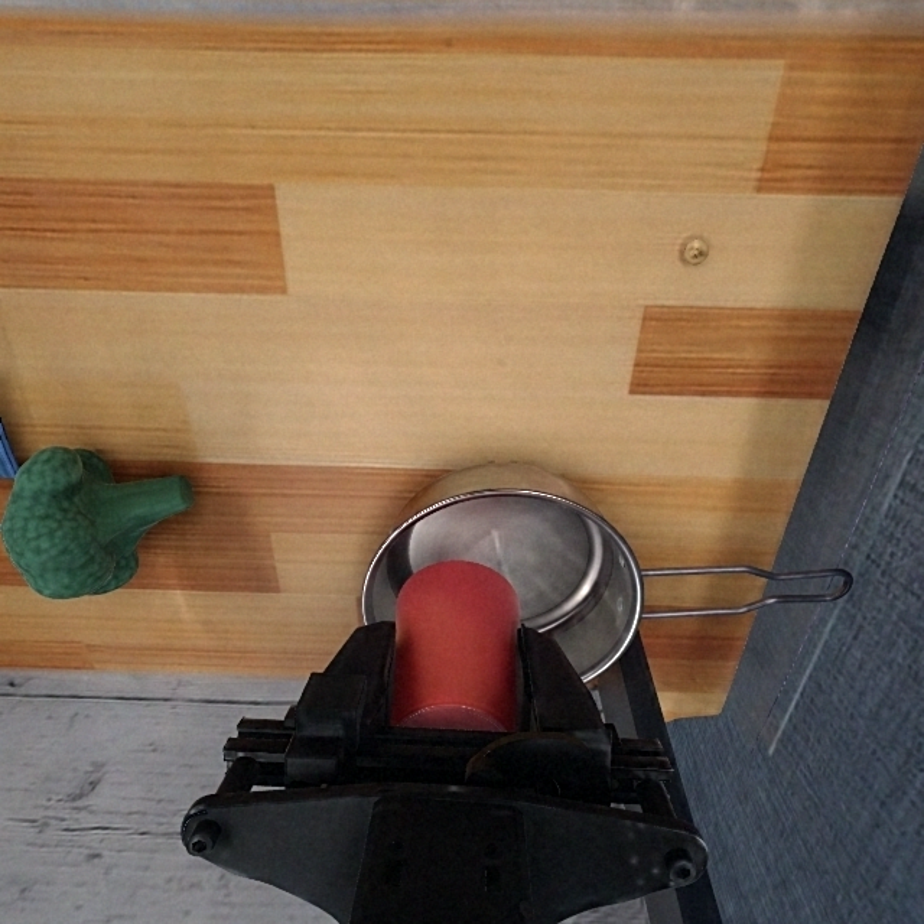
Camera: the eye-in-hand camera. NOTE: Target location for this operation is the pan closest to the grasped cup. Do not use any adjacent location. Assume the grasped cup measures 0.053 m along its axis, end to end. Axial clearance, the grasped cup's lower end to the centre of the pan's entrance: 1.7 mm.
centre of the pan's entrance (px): (501, 607)
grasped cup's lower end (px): (458, 610)
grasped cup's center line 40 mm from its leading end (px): (453, 708)
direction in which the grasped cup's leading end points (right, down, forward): [0.03, -0.45, 0.90]
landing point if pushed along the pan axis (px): (458, 606)
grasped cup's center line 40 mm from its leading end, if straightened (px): (454, 712)
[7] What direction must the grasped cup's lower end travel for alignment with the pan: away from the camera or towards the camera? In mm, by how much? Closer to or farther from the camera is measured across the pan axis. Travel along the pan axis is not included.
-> 0 mm
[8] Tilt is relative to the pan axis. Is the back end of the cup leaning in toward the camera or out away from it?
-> toward
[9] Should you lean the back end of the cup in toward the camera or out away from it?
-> away
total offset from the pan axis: 15 mm
